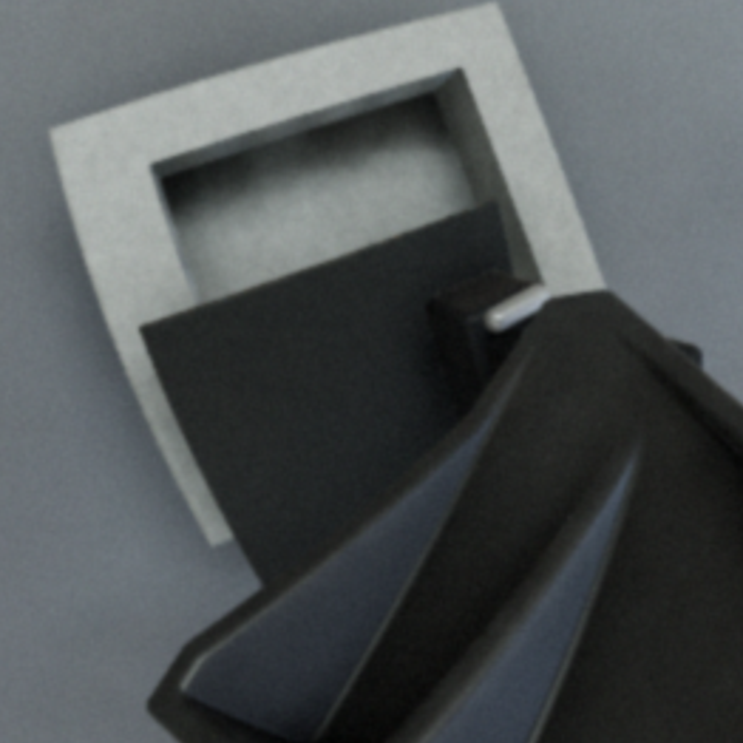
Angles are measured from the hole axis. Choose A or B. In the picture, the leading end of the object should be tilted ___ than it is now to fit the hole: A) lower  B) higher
A

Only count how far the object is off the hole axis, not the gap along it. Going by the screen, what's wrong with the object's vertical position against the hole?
It's low

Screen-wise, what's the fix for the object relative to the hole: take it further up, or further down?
Take it further up on the screen.

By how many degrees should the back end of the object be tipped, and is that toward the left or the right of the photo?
11°, toward the left.

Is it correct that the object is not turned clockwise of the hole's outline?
No
